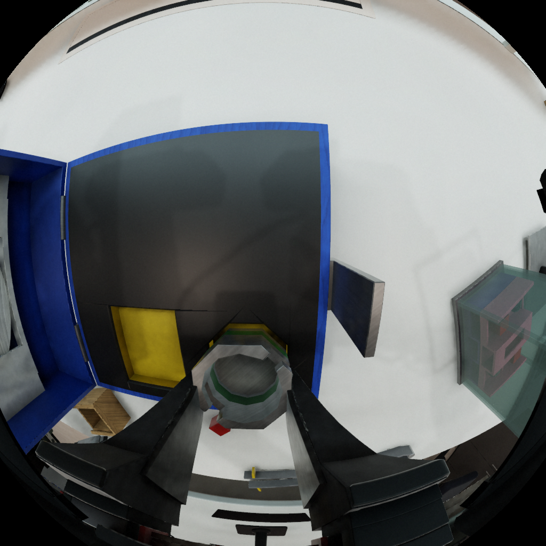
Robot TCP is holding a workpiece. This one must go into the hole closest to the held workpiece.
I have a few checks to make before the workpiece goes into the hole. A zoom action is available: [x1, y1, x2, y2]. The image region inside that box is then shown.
[160, 320, 310, 470]
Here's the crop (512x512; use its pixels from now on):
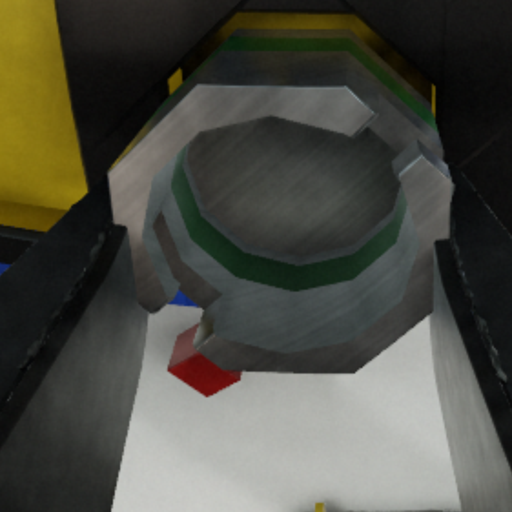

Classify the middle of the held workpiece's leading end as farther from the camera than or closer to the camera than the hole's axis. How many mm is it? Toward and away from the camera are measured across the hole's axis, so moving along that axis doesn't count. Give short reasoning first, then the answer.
Leading end at [297, 154], hole at [298, 137]
Gap along the axis ≈ 5.0 mm
Pushed straight in, it lands at [300, 138]
Its miss has a component of 0.3 px farther from the camera
Scale that way ≈ 5.03 px/mm
Offset = 0.3 / 5.03 = 0.1 mm
Answer: Farther, 0.1 mm

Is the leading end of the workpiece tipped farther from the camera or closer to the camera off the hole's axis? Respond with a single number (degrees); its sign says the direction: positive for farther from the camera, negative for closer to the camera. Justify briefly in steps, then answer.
If it were straight, the workpiece would be seen about 34° from end-on
It's seen about 23° from end-on
Its tail end leans 34 - 23 = 11° closer to the camera, so its leading end points farther from the camera
Answer: 11

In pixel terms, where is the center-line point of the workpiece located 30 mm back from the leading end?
[278, 244]

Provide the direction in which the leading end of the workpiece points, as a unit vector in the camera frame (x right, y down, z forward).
[-0.03, 0.02, 1.00]

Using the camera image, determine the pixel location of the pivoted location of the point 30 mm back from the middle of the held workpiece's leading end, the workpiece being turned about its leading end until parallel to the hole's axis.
[273, 282]

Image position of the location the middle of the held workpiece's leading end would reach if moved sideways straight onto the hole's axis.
[295, 154]
